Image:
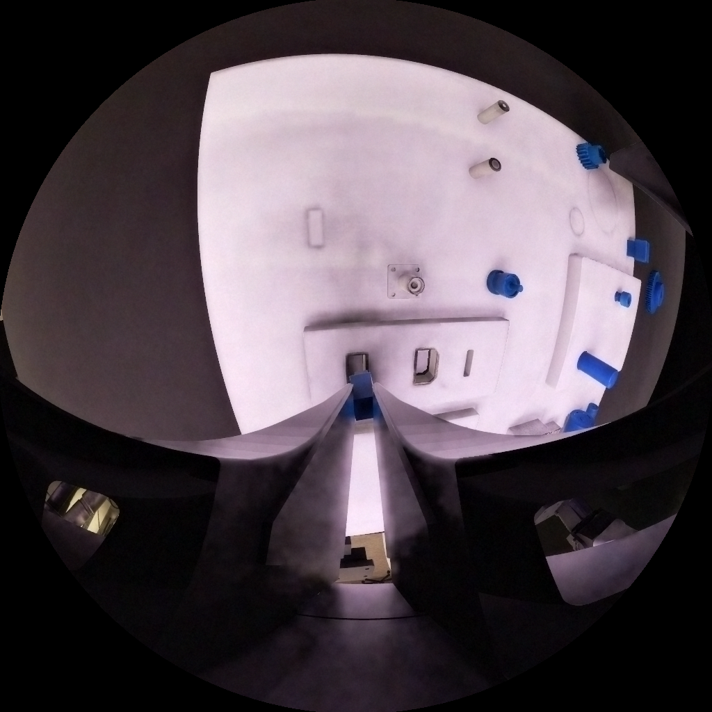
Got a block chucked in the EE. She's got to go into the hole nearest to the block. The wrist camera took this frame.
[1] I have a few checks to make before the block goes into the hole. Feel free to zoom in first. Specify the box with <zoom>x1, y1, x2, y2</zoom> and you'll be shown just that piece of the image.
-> <zoom>310, 340, 440, 470</zoom>
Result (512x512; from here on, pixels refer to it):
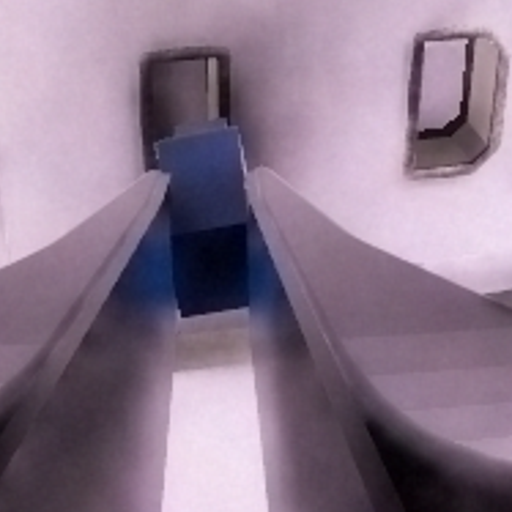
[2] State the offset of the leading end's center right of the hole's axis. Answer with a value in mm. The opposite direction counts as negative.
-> 1.1
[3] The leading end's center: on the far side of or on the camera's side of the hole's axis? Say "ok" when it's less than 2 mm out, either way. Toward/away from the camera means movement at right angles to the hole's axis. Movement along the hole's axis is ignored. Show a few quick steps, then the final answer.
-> Leading end at [213, 188], hole at [186, 131]
Gap along the axis ≈ 3.4 mm
Pushed straight in, it lands at [209, 175]
Its miss has a component of 48.0 px away from the camera
Scale that way ≈ 6.64 px/mm
Offset = 48.0 / 6.64 = 7.2 mm
Answer: far side
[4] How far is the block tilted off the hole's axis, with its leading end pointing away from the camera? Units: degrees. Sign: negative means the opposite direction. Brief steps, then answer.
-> If it were straight, the block would be seen about 32° from end-on
It's seen about 19° from end-on
Its back end leans 32 - 19 = 13° towards the camera, so its leading end points away from the camera
Answer: 13
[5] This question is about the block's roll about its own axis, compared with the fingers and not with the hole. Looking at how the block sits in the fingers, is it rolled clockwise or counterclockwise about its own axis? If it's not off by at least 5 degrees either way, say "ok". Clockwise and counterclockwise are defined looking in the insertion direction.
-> counterclockwise
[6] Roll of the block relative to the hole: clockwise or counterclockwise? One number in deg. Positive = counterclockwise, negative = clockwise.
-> 9
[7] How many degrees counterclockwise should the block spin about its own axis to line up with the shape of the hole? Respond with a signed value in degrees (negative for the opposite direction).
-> -9
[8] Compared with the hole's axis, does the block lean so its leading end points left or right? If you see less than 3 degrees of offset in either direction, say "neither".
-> right
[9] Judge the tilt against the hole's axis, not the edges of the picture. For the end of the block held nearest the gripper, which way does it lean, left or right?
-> left
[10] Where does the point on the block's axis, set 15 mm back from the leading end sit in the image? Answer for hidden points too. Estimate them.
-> [213, 231]
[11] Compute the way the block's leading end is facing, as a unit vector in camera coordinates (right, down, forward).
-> [0.03, -0.21, 0.98]
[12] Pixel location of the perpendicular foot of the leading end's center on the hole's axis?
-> [190, 144]
